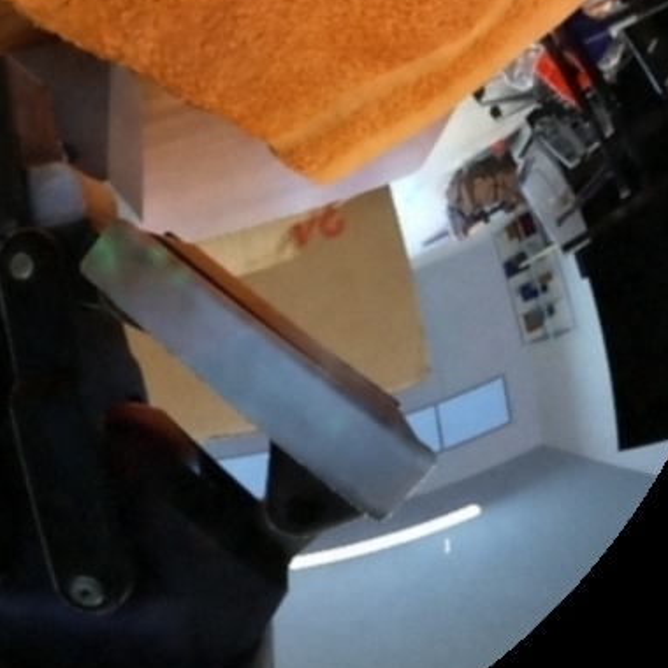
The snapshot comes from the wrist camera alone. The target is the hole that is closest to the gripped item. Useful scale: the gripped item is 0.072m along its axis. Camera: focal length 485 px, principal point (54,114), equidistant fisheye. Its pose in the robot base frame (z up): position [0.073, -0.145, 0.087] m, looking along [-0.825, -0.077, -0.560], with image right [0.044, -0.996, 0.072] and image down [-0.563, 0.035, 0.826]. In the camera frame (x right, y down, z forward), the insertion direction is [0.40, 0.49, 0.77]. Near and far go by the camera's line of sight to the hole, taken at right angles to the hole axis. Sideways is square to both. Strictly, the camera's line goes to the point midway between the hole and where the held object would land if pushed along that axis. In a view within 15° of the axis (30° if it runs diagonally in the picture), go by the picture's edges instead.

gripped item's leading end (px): (65,163)
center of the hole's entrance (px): (66,154)
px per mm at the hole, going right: 3.6
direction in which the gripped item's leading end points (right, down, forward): [0.49, 0.57, 0.66]
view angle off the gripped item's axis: 43.7 degrees
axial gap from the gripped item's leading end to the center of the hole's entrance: 1.4 mm
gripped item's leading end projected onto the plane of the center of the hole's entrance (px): (67,165)
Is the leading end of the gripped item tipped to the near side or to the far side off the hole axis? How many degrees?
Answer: Hard to tell from this view: somewhere between 38.0 degrees to the near side and 5.0 degrees to the near side. A closer look or another angle would help.
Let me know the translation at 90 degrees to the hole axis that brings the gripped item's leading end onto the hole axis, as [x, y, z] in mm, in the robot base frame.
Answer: [0.0, 0.0, -3.6]
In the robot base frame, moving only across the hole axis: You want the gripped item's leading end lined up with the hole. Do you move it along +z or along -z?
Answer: -z
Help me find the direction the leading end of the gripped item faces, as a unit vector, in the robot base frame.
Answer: [-0.84, -0.52, 0.14]
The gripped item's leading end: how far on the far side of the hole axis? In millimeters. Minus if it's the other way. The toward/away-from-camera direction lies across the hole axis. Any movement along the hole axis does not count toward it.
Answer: -3.0
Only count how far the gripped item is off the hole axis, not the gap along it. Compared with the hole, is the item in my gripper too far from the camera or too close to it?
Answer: It's too close to the camera.
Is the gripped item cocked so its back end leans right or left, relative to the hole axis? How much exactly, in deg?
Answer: Can't tell exactly from this view: probably between 13.0 degrees left and 20.0 degrees right. A closer look or another angle would help.
